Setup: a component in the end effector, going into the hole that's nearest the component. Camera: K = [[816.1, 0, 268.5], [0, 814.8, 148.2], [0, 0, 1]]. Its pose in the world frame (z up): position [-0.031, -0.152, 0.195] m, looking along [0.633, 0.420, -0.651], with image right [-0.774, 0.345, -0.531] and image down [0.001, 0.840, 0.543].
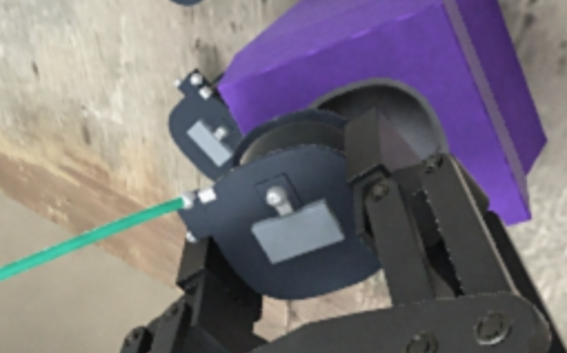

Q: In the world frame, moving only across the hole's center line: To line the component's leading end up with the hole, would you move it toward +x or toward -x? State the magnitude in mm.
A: 9.9 mm -x
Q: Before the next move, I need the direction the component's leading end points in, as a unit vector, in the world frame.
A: [0.46, -0.01, -0.89]
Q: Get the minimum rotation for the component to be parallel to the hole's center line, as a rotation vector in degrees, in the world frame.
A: [1, 5, 0]
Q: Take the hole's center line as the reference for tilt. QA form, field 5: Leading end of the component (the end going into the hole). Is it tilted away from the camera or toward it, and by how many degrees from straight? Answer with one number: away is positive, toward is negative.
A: 2°
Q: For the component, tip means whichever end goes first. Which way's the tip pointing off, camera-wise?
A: Away from the camera.
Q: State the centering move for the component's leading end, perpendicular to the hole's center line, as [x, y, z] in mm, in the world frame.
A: [-9.9, 8.5, -4.1]
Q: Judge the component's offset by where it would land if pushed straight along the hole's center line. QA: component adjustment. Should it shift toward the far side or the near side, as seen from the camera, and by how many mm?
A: Far side, 2.2 mm
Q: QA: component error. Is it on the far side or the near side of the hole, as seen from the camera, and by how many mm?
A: Near side, 2.2 mm
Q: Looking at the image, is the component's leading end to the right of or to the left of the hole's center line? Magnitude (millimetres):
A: 13.5 mm left
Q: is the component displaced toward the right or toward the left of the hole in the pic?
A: toward the left
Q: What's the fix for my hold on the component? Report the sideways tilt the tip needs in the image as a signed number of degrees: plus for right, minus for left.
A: 4°
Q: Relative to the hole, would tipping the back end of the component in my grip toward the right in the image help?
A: No
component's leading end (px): (306, 173)
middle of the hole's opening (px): (372, 146)
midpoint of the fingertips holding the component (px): (303, 199)
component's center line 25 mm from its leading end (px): (296, 239)
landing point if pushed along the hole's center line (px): (320, 126)
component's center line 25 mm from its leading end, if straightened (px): (287, 239)
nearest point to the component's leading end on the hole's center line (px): (363, 195)
